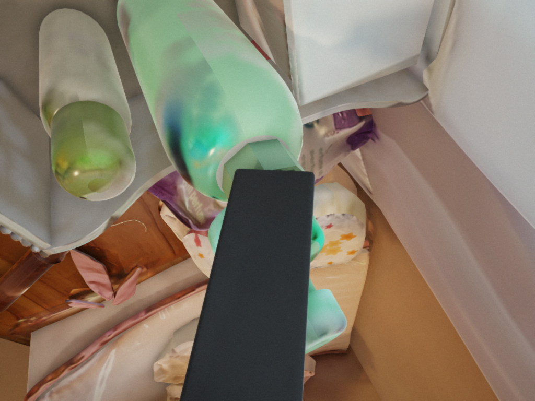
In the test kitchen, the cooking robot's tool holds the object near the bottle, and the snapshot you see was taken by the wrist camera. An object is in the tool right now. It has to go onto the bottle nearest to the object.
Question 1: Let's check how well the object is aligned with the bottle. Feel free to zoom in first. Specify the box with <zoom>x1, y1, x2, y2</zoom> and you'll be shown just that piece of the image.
<zoom>120, 90, 400, 370</zoom>
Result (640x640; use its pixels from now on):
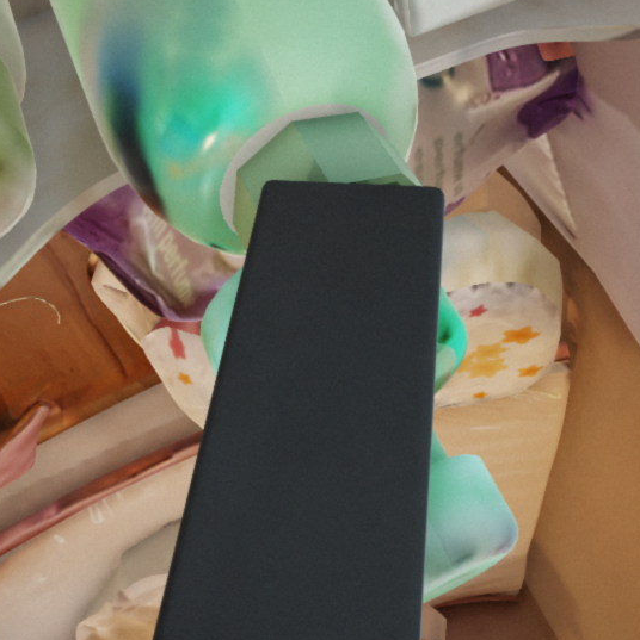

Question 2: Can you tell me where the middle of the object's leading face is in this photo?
(310, 296)

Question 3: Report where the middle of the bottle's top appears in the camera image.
(351, 246)

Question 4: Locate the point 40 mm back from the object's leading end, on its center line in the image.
(445, 564)

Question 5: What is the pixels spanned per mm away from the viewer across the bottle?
3.9

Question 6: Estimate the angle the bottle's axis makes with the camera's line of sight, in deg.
55°

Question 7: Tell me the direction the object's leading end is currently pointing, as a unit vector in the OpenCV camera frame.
[-0.41, -0.75, 0.51]

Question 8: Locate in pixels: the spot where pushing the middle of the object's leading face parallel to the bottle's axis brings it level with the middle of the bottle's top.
(300, 277)

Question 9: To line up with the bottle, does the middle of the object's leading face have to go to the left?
No

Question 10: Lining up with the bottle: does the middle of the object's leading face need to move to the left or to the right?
Right

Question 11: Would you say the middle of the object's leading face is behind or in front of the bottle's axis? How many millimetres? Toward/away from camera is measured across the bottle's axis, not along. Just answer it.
Behind, 0.6 mm

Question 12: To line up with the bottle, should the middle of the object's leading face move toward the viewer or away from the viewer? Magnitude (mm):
Toward, 0.6 mm

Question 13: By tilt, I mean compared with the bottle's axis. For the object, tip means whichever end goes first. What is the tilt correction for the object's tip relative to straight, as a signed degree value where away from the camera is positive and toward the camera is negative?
+5°

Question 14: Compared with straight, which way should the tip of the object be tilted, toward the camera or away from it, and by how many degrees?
Away from the camera, 5°
